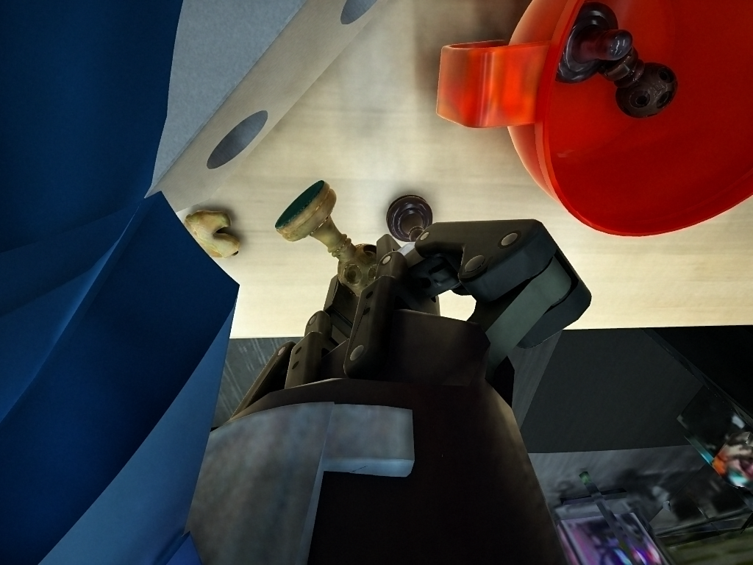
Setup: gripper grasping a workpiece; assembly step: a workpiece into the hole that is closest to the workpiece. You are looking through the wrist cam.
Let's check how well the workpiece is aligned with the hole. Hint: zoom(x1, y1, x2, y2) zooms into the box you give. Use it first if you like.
zoom(120, 50, 400, 330)
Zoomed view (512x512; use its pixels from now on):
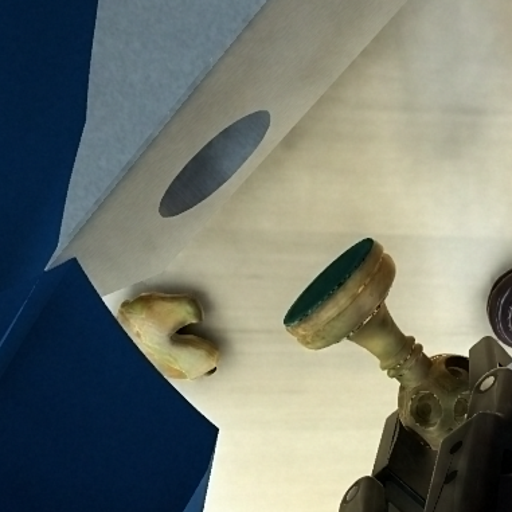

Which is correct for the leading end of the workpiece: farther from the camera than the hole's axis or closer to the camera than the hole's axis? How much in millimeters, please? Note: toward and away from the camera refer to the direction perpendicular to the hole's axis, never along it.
Farther, 3 mm

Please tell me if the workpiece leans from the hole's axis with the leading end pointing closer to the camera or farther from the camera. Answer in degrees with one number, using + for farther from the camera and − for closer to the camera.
-11

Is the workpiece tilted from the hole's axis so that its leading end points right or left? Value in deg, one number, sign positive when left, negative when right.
0

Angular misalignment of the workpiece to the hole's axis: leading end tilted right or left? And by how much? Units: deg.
0°
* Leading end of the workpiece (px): (326, 279)
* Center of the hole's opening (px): (217, 165)
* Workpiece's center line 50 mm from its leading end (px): (456, 415)
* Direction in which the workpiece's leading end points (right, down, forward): [-0.63, -0.65, -0.43]
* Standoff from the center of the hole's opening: 34 mm
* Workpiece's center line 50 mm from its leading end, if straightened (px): (463, 424)
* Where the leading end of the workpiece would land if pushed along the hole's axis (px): (219, 167)
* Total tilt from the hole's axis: 11°
